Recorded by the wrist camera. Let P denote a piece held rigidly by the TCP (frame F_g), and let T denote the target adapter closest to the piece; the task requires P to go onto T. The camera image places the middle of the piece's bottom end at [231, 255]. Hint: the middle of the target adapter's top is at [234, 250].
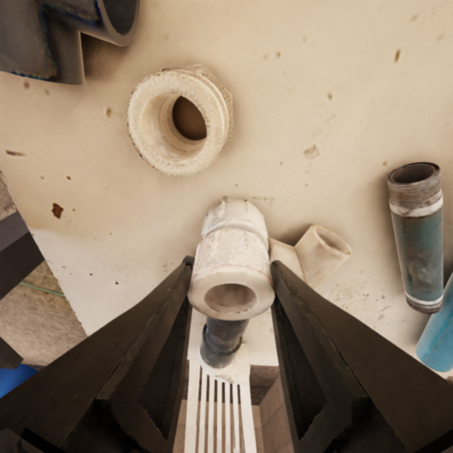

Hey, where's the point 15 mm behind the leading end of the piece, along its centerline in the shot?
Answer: [231, 277]

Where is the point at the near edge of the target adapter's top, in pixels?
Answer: [234, 222]

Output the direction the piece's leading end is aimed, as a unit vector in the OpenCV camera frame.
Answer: [0.02, -0.61, 0.79]

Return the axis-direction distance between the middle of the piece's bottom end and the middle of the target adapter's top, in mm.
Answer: 3

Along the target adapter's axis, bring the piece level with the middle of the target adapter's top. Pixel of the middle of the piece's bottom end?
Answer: [231, 251]

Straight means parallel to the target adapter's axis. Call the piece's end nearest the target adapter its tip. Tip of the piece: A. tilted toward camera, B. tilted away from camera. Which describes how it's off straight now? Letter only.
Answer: A

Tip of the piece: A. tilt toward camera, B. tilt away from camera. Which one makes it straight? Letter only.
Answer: B

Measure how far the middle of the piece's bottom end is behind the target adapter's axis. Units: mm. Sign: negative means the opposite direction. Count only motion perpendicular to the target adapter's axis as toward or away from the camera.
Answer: 0
